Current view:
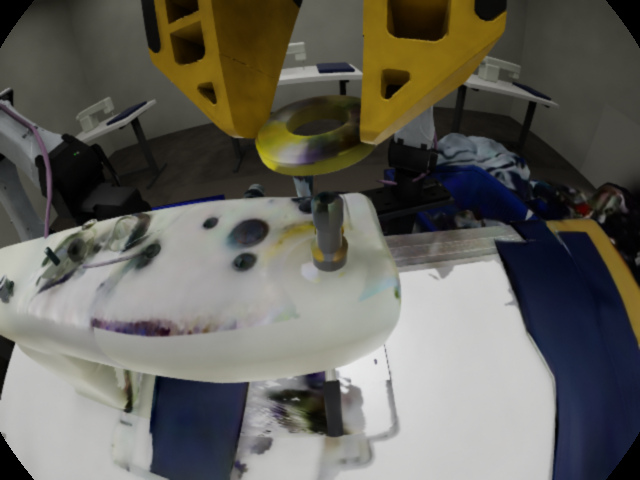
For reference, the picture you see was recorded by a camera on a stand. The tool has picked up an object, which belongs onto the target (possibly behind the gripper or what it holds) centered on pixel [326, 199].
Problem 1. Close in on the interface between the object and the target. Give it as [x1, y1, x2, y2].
[260, 60, 460, 260]
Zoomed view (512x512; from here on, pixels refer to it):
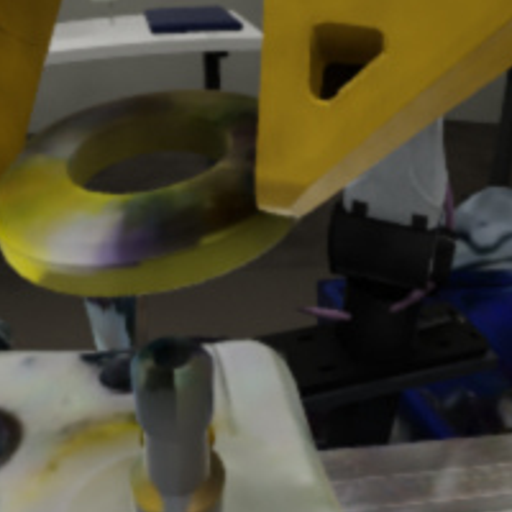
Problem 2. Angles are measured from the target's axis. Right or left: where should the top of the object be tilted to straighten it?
right
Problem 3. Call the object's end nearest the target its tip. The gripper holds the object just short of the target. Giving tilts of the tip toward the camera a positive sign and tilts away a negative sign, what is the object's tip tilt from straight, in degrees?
-10°
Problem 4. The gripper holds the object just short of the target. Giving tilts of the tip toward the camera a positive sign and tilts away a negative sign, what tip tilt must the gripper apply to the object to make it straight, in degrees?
+10°
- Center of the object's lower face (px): (157, 192)
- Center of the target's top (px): (170, 356)
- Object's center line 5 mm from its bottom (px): (150, 154)
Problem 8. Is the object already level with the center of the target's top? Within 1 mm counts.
No
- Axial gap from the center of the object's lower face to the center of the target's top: 24 mm
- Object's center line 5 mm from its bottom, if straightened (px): (154, 151)
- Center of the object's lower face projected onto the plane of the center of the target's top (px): (168, 356)
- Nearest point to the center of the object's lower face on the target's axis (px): (160, 191)
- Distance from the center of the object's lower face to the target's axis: 0 mm
